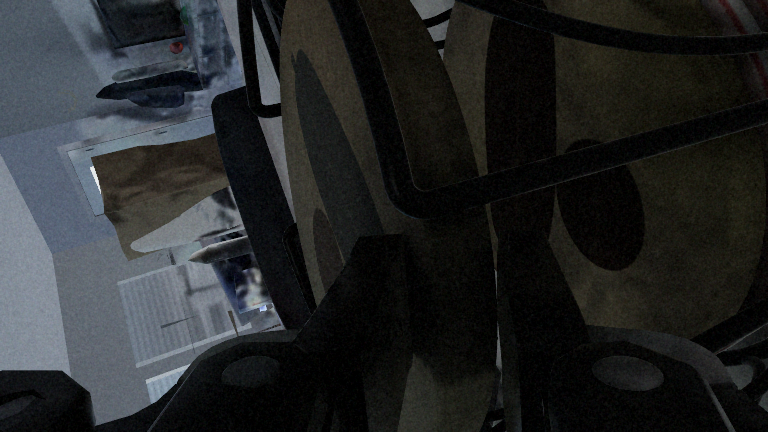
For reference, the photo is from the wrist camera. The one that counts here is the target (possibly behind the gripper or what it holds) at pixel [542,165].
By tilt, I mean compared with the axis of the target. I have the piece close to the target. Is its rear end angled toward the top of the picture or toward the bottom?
Top
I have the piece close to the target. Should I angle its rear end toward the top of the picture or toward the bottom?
Bottom
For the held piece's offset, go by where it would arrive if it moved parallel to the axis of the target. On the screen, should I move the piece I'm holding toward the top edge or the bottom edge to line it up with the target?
bottom
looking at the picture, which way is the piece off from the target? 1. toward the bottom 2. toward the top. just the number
2
